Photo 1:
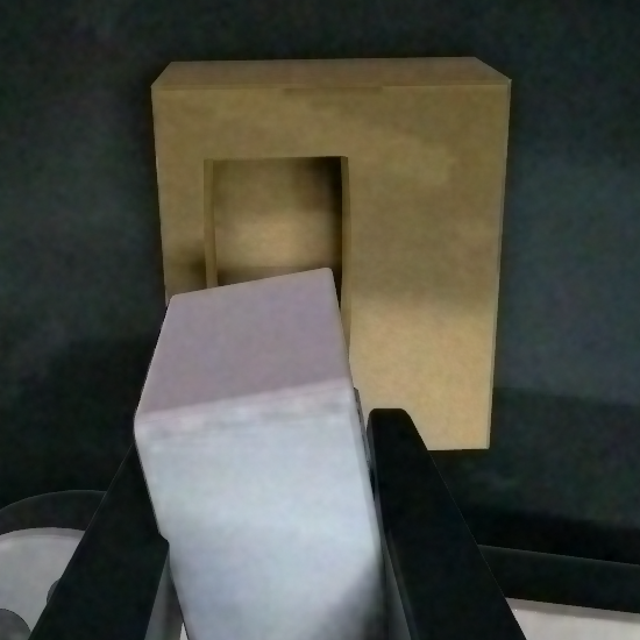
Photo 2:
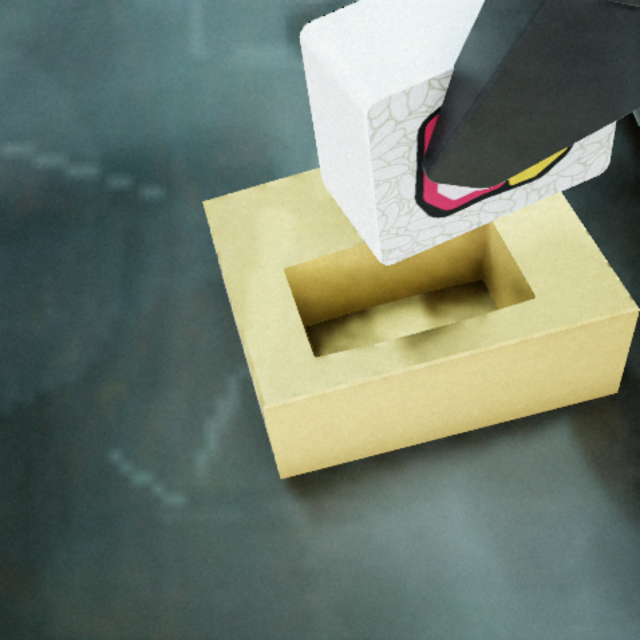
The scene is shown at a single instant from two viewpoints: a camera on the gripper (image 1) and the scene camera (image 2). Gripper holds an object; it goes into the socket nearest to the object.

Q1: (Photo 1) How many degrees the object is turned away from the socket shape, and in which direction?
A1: 9° counterclockwise
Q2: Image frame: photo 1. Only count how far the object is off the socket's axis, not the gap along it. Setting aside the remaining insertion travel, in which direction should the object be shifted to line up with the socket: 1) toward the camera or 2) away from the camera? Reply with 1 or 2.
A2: 1
